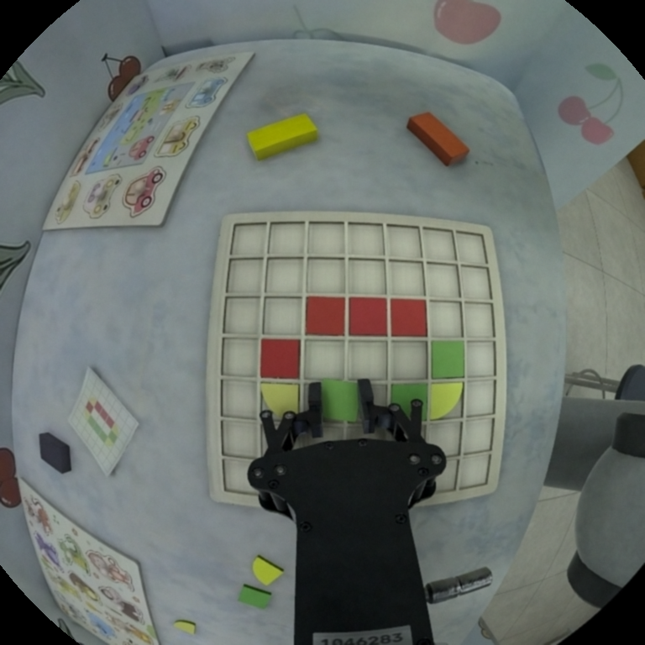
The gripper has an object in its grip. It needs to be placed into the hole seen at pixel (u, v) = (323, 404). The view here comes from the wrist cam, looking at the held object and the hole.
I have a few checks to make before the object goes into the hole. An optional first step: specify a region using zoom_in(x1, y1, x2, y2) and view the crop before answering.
zoom_in(280, 350, 390, 460)
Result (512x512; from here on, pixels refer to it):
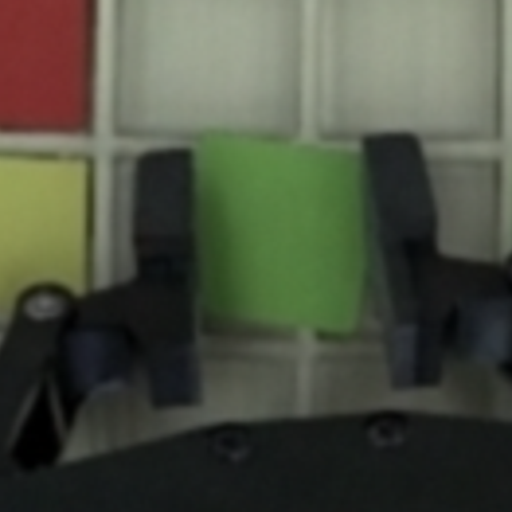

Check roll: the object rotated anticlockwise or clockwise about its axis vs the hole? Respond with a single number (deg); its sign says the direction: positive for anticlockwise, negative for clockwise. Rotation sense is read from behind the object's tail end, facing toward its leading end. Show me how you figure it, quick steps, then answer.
Across its leading end, its midline runs from (188, 217) to (366, 243)
Matched to the hole, that would run from (187, 229) to (367, 231)
So it's rolled about 8° clockwise
Answer: -8

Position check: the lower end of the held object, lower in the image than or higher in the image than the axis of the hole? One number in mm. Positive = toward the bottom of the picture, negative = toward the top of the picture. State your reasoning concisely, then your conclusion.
Leading end at (277, 230), hole at (205, 250)
Gap along the axis ≈ 0.4 mm
Pushed straight in, it lands at (277, 230)
Its miss has a component of 19.6 px toward the top of the picture
Scale that way ≈ 6.87 px/mm
Offset = 19.6 / 6.87 = 2.9 mm
Answer: -2.9

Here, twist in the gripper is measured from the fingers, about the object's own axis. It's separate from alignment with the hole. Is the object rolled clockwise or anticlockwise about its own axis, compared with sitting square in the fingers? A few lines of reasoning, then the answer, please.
Across its leading end, its midline runs from (188, 217) to (366, 243)
Square in the fingers, that would run from (187, 237) to (367, 223)
So it's rolled about 13° clockwise
Answer: clockwise

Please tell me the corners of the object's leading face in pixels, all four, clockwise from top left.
(202, 128), (380, 155), (352, 330), (174, 304)

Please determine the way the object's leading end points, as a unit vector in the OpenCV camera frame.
[0.03, 0.16, 0.99]

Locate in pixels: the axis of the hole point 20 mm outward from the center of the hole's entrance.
(203, 272)

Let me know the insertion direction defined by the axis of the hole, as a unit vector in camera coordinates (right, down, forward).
[0.01, 0.15, 0.99]
